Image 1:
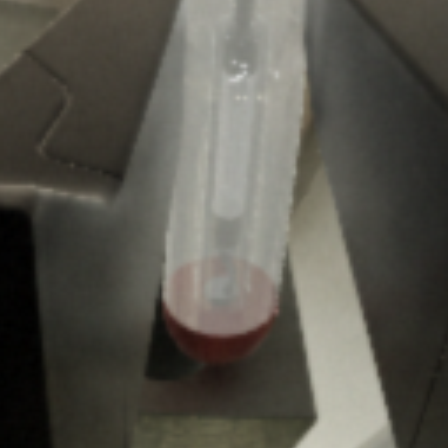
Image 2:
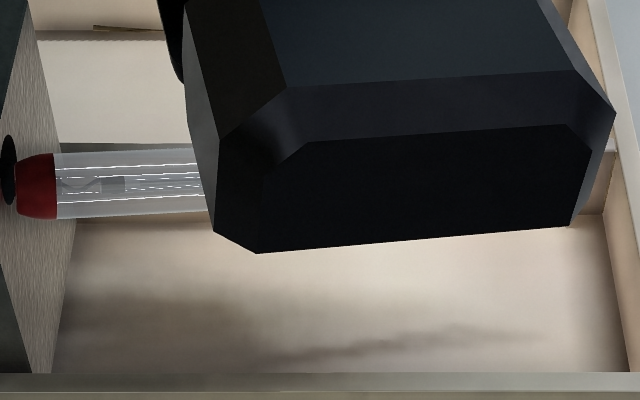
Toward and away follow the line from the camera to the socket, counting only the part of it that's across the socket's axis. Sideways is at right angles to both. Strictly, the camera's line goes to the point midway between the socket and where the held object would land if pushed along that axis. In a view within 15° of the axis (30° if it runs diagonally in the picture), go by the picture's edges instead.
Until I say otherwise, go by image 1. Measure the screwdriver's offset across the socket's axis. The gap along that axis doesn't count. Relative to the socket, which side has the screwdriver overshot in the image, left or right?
Right
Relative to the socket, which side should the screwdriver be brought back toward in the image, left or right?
Left
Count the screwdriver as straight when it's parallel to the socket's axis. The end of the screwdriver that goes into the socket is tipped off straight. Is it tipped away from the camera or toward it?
toward
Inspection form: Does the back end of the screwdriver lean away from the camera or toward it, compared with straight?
The back end leans 3° away from the camera.
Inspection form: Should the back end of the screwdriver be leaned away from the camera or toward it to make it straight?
The back end should be leaned 3° toward the camera.
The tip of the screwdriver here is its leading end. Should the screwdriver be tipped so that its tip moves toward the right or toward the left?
Its tip should move toward the left.
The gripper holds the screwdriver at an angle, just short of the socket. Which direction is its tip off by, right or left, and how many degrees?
Right, 15 degrees
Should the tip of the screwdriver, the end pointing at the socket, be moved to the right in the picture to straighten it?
No
